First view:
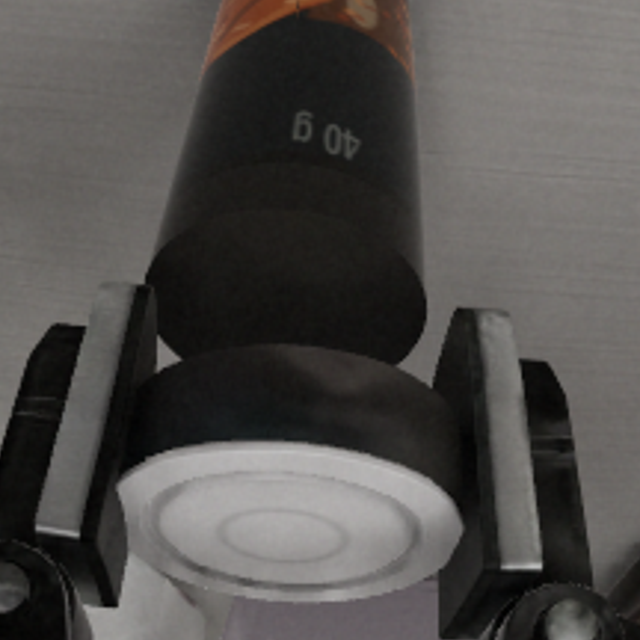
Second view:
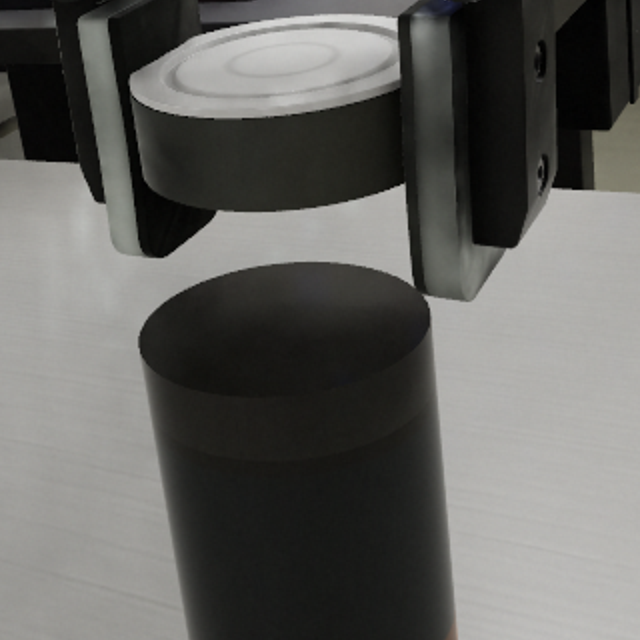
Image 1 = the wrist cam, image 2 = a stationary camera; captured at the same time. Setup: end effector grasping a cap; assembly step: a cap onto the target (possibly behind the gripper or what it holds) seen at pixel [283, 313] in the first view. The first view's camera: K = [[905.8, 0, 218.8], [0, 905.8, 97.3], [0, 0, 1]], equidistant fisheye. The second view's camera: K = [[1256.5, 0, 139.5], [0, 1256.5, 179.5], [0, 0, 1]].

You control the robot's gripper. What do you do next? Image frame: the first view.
Shift the cap 0.3 cm left and 0.4 cm farther from the camera. Then guide it straight on.
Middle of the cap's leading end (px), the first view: (291, 444)
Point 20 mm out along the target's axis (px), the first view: (269, 431)
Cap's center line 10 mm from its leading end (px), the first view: (285, 517)
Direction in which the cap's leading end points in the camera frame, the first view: [0.12, -0.60, 0.79]
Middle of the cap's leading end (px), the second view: (293, 150)
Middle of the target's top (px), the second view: (282, 322)
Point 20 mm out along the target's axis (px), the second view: (264, 188)
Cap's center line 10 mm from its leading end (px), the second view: (284, 79)
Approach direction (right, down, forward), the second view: [0.15, 0.93, 0.33]
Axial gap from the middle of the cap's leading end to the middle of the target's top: 2.4 cm
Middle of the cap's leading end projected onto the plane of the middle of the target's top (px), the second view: (312, 312)
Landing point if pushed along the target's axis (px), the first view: (306, 297)

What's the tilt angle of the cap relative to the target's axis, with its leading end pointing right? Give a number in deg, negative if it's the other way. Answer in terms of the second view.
0
